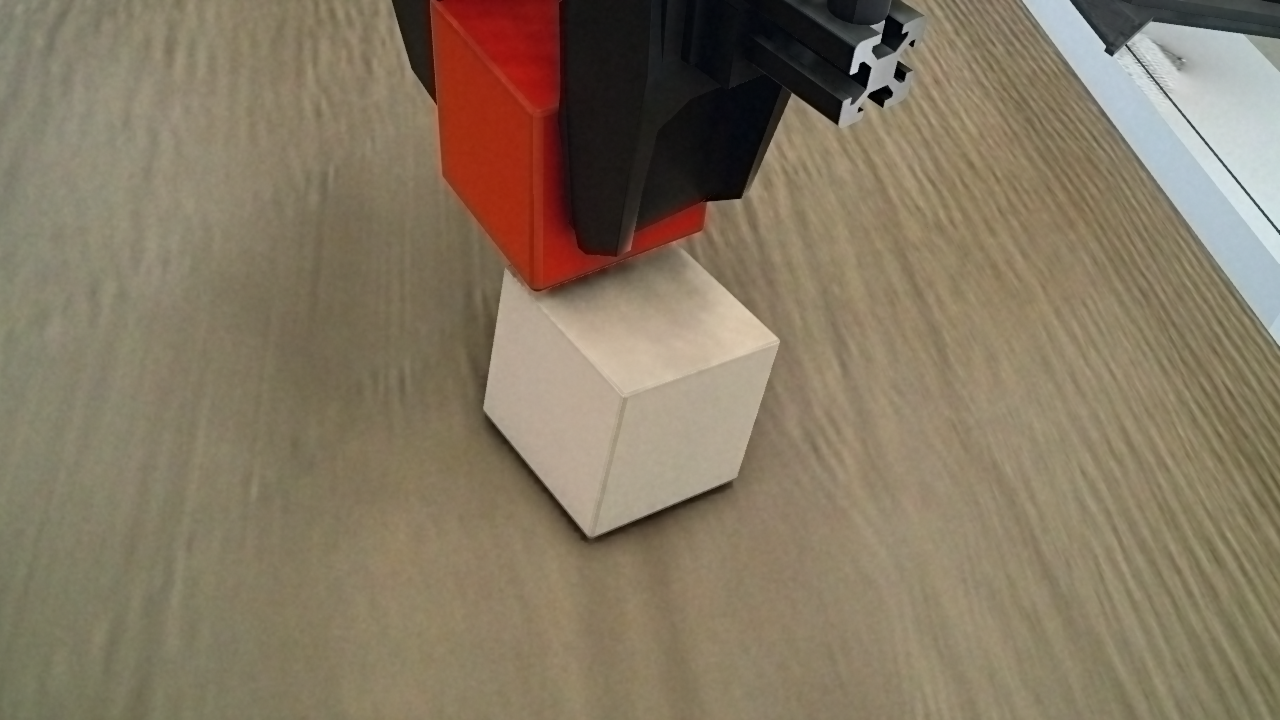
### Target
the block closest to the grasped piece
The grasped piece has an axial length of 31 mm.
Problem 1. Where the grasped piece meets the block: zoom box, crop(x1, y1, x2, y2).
crop(200, 0, 890, 690)
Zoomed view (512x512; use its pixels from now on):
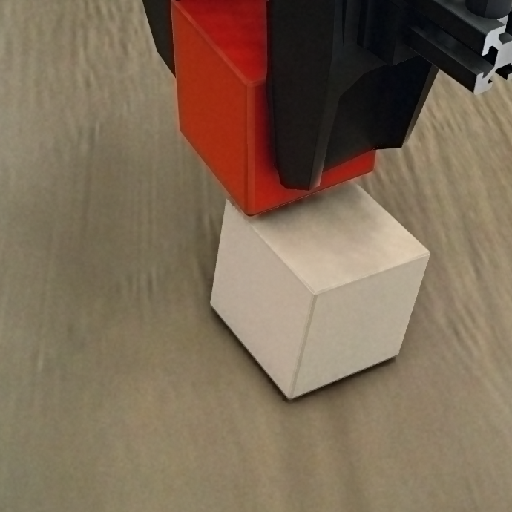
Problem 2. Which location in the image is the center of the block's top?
(328, 223)
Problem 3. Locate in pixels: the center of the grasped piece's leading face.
(275, 150)
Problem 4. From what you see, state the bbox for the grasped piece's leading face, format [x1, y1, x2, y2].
[177, 89, 376, 220]
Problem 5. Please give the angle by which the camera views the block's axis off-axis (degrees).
53.2°
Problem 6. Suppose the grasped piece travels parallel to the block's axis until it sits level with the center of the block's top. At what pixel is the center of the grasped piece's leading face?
(271, 172)
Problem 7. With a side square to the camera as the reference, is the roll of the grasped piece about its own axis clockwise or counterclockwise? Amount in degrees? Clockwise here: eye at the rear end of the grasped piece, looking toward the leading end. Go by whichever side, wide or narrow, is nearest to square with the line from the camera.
counterclockwise, 30.5°
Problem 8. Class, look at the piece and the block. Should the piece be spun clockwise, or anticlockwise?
anticlockwise
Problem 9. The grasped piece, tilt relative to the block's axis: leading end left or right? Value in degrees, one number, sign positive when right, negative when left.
+7.2
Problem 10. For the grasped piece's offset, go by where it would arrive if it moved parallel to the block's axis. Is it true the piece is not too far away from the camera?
No
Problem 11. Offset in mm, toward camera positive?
-13 mm
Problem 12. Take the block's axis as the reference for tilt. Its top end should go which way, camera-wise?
Away from the camera.
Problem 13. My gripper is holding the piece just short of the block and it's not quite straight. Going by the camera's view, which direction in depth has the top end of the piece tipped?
Toward the camera
